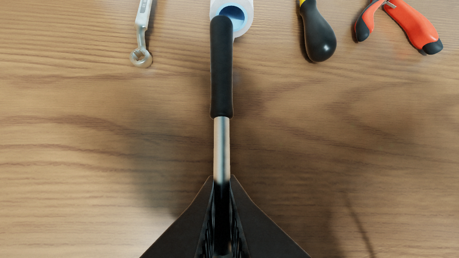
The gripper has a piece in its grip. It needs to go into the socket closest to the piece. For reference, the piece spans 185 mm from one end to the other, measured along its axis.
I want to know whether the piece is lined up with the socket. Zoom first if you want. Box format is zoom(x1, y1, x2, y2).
zoom(170, 0, 290, 120)
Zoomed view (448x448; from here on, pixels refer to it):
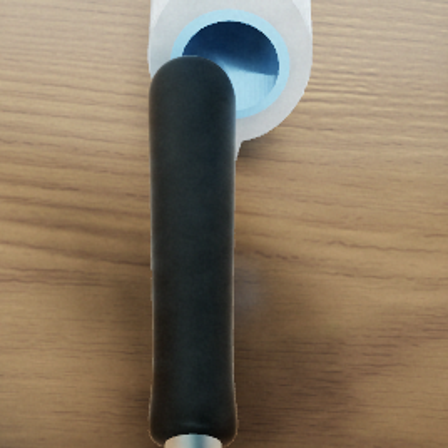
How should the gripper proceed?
Move the piece 8.2 mm to the right and 3.3 mm toward the viewer. Then push it straight in.
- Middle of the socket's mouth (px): (230, 69)
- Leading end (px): (192, 84)
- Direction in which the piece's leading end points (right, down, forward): [-0.01, -0.97, 0.24]
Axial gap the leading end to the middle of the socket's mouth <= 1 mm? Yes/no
Yes
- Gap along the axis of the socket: 0.5 mm
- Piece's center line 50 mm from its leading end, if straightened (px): (186, 278)
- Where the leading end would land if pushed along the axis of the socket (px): (192, 83)
